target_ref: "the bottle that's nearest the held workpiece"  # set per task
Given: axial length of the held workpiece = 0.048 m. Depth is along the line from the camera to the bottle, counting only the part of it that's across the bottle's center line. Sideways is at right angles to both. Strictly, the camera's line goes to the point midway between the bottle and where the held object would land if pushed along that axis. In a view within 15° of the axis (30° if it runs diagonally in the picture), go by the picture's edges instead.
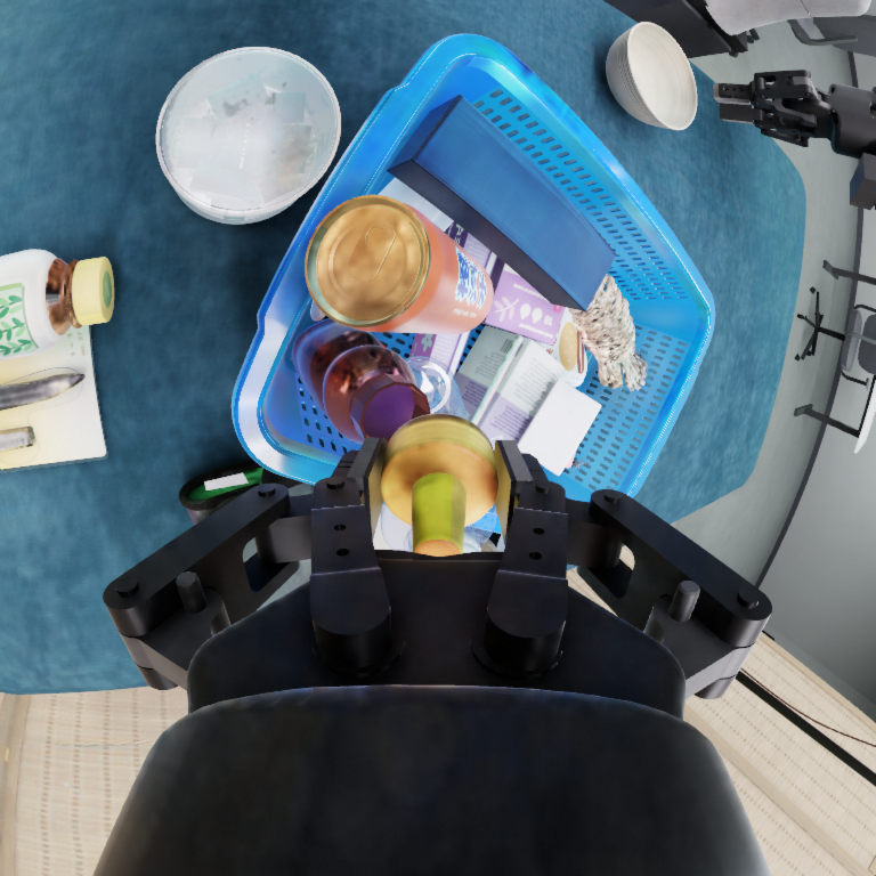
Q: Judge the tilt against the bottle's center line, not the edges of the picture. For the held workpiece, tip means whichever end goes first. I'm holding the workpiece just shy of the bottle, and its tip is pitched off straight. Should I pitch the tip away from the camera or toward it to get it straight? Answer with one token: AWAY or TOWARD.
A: TOWARD
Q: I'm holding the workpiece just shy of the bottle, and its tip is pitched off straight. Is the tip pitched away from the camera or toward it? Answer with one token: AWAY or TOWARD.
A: AWAY
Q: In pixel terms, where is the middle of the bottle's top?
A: (396, 418)
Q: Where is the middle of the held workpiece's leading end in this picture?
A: (439, 458)
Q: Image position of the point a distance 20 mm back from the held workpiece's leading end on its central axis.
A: (439, 493)
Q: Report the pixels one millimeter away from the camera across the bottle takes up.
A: 1.9
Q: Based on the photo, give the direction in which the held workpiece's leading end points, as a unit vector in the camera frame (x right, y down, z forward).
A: [0.01, -0.55, 0.83]
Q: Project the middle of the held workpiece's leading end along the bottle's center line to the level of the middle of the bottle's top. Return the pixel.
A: (396, 419)
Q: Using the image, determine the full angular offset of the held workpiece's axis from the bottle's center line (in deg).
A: 29
